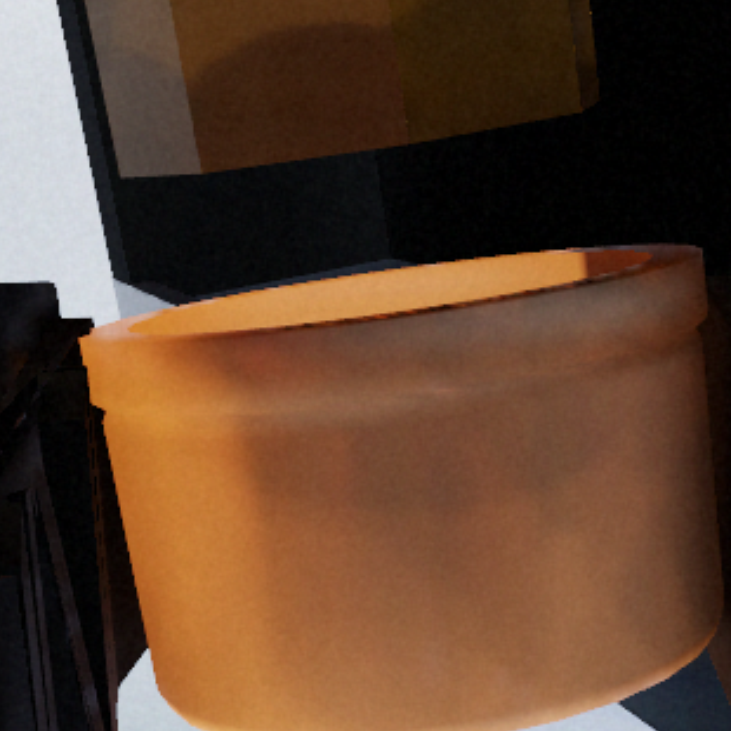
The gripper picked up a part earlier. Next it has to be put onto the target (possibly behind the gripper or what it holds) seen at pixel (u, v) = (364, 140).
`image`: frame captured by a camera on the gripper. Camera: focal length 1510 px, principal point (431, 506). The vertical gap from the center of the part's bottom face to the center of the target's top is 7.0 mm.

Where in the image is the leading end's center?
(389, 289)
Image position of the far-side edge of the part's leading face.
(386, 270)
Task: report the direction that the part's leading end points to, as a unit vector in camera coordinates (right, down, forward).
[-0.14, -0.97, -0.22]
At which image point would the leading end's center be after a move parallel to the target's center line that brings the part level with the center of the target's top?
(368, 146)
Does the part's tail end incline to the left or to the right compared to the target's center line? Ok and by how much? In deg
left, 0.5 deg
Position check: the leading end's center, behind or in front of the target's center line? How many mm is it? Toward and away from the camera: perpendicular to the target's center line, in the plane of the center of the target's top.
Hard to tell from this view: somewhere between 12.0 mm in front and 2.0 mm in front. I'd look again from closer, or from another side.
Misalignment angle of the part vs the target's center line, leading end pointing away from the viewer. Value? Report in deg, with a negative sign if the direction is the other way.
4.3
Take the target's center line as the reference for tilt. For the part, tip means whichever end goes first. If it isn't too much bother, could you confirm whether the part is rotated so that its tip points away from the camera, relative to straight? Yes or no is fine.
Yes
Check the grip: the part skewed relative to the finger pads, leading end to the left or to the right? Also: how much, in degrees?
left, 5.9 deg
